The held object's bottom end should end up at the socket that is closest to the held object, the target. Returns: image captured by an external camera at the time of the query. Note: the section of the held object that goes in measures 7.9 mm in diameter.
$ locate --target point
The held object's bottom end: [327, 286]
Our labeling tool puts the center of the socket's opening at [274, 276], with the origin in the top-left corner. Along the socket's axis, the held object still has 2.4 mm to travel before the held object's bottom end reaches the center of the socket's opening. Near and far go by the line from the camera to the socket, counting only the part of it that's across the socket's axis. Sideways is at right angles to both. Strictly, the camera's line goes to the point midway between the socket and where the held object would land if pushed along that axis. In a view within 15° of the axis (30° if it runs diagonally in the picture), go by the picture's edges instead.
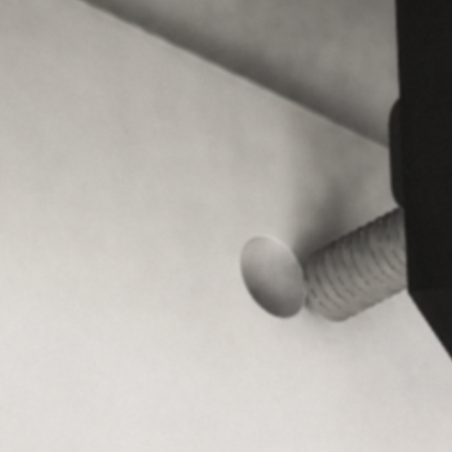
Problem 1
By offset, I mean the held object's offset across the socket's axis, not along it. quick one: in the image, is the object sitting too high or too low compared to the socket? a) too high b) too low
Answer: b

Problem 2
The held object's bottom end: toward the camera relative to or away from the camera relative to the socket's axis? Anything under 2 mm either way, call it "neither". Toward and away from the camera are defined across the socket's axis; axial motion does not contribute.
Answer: Away

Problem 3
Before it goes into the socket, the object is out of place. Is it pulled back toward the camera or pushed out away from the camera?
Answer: Pushed out

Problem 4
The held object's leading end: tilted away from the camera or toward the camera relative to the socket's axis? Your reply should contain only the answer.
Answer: Toward

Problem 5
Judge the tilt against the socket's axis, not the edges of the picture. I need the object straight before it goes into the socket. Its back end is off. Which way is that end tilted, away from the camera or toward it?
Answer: Away from the camera.
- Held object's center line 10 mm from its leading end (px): [396, 251]
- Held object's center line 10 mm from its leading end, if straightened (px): [393, 251]
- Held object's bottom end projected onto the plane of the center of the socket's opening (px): [312, 295]
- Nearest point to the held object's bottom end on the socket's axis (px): [289, 267]
